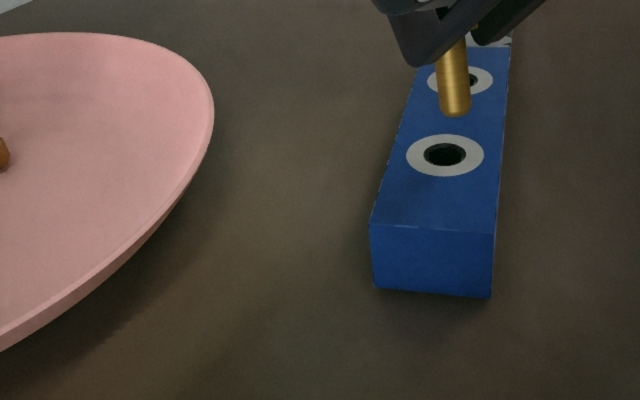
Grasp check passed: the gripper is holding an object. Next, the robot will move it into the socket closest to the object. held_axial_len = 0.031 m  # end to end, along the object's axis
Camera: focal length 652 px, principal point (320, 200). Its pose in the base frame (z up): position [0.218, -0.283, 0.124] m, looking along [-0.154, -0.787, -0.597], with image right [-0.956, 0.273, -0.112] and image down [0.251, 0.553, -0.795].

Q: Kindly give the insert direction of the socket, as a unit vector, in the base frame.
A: [0.00, 0.00, -1.00]
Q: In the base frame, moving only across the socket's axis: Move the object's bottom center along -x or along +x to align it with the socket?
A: +x
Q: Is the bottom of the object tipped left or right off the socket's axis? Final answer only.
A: Right
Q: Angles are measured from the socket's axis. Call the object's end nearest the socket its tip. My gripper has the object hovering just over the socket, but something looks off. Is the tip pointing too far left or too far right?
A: Too far right.
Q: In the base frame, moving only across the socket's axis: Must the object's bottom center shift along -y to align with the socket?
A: Yes
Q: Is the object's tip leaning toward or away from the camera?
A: It's leaning toward the camera.
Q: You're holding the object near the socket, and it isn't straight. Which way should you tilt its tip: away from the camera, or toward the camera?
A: away
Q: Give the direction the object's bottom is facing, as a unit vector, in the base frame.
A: [-0.02, 0.21, -0.98]
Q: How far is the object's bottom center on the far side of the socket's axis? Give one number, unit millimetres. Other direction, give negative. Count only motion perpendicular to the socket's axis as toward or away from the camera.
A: -4
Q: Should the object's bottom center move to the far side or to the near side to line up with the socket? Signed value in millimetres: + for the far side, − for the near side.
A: +4
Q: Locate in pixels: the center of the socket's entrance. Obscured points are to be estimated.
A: (444, 154)
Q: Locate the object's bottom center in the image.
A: (456, 113)
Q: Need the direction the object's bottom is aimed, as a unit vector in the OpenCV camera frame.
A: [0.19, 0.89, 0.42]
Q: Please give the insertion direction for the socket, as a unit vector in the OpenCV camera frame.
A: [0.11, 0.79, 0.60]
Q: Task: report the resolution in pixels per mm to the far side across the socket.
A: 2.0
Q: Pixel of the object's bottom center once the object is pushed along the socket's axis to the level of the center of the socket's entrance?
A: (455, 162)
